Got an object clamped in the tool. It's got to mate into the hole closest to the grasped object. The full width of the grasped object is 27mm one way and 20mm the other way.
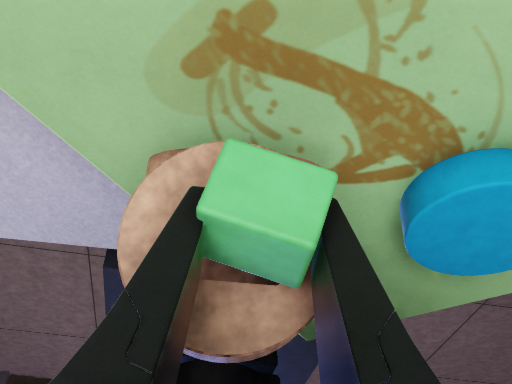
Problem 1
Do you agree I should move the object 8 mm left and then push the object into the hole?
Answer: Not yet. Swing the object's rear end 8.4° down in the image, pivoting on its leading end. Twist it 15.1° counterclockwise, as seen from its rear end. Then make that move, and push it straight in.
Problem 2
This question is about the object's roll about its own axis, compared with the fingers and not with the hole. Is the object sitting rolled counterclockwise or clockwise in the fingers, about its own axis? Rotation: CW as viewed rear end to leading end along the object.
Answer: Clockwise
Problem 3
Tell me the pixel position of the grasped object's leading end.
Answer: [260, 239]
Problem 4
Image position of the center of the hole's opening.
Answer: [229, 242]
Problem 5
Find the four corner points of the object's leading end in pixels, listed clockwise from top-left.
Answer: [223, 190], [320, 222], [299, 291], [196, 256]
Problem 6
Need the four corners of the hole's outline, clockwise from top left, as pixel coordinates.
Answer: [180, 199], [284, 208], [280, 285], [171, 277]
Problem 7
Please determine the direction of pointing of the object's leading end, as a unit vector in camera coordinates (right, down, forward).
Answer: [-0.07, 0.47, 0.88]
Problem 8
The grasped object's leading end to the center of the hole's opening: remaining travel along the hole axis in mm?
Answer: Can't tell exactly when looking along the axis: roughly 0 to 14 mm. A look from the side would help.
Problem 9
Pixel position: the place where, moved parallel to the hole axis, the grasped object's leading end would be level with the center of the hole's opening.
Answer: [259, 241]
